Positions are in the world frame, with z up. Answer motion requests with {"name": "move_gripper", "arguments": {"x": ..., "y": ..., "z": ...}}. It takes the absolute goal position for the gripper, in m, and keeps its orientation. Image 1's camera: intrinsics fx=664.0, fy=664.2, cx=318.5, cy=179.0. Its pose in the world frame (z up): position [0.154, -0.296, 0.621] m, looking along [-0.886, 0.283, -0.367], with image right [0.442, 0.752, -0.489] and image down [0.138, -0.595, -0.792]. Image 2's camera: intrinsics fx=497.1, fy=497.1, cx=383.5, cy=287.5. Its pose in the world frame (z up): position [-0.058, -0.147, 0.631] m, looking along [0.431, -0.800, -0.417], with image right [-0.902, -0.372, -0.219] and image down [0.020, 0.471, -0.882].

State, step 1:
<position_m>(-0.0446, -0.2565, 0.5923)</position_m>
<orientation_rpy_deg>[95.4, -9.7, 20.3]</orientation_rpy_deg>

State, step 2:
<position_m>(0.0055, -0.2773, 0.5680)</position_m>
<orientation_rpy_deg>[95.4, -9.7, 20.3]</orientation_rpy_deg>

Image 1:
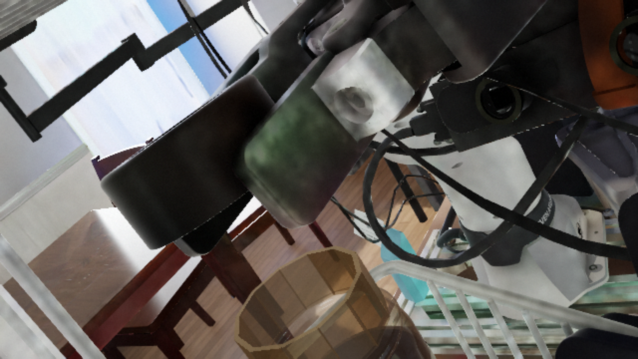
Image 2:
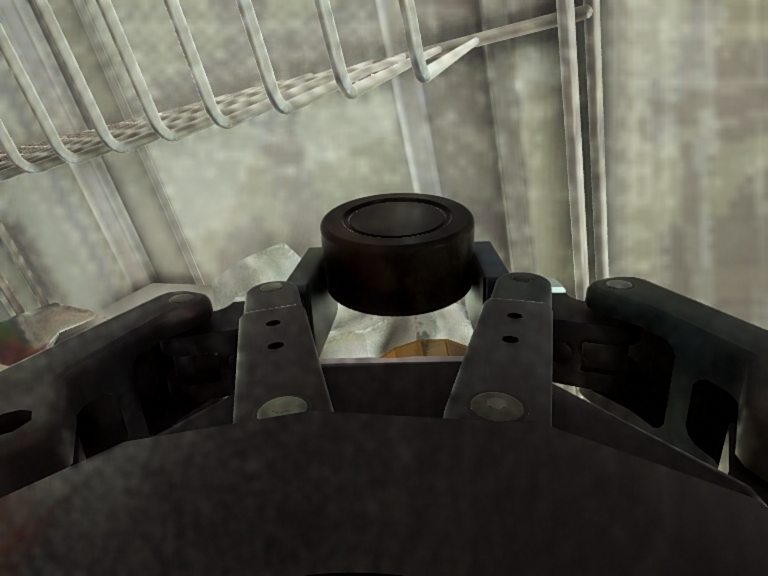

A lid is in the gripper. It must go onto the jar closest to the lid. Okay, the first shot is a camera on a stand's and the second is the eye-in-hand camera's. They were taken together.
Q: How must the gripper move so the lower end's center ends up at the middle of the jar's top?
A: {"name": "move_gripper", "arguments": {"x": 0.0055, "y": -0.2773, "z": 0.5337}}

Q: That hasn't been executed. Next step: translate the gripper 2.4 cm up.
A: {"name": "move_gripper", "arguments": {"x": 0.0055, "y": -0.2773, "z": 0.5920}}

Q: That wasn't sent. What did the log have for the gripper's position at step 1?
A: (-0.0446, -0.2565, 0.5923)

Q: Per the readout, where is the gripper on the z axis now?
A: 0.5680

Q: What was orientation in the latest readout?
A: [95.4, -9.7, 20.3]
